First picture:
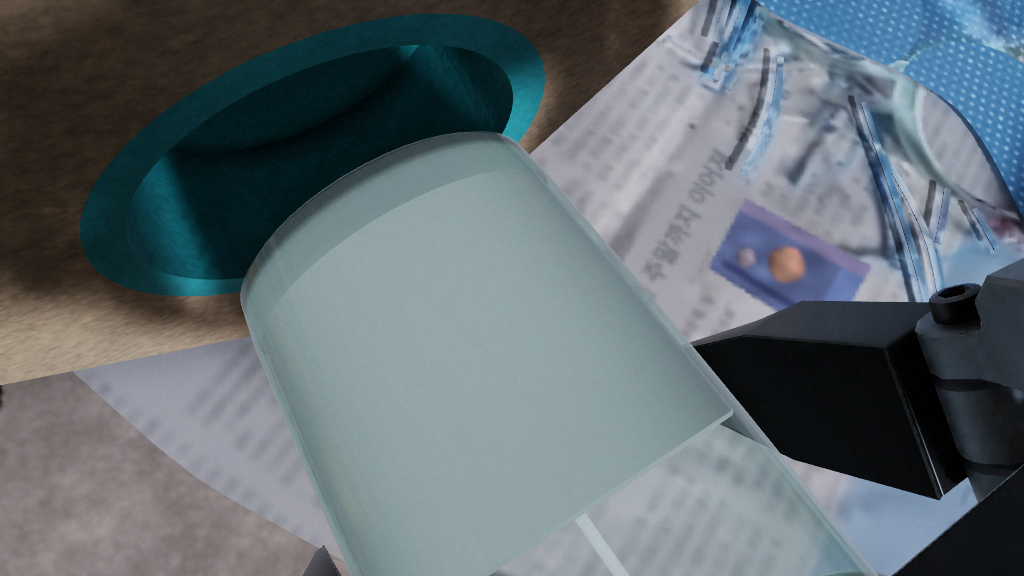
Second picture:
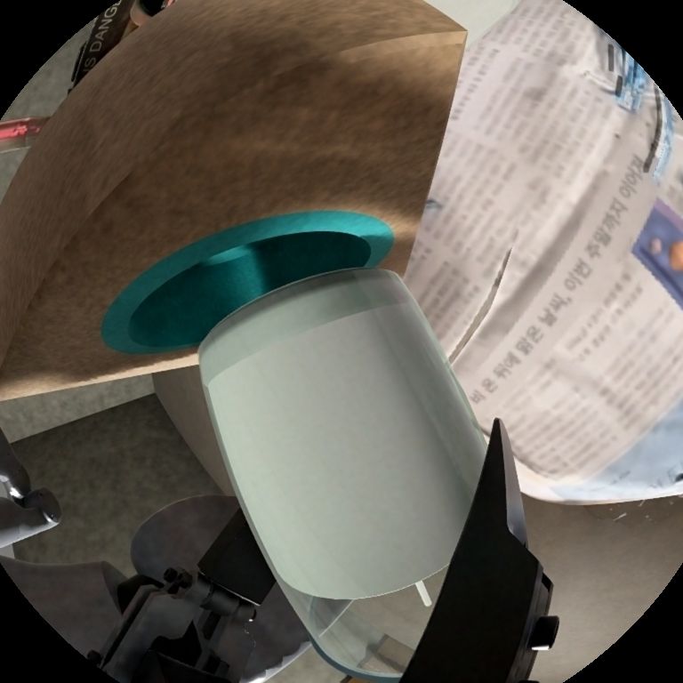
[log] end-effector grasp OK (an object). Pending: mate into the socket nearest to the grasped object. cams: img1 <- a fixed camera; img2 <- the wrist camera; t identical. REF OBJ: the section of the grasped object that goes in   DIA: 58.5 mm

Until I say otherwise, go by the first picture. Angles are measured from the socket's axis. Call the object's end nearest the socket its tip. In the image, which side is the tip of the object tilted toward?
Left
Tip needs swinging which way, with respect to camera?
Toward the camera.
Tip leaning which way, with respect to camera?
Away from the camera.
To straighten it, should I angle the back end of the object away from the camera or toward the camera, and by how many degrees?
Away from the camera, 3 degrees
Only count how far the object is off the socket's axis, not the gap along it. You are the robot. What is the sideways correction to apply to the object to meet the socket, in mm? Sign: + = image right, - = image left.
-3.9 mm
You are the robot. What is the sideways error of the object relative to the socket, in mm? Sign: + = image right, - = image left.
+3.9 mm
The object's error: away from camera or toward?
Away from the camera.
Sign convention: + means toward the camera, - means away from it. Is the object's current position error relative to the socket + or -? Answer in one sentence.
The error is -.
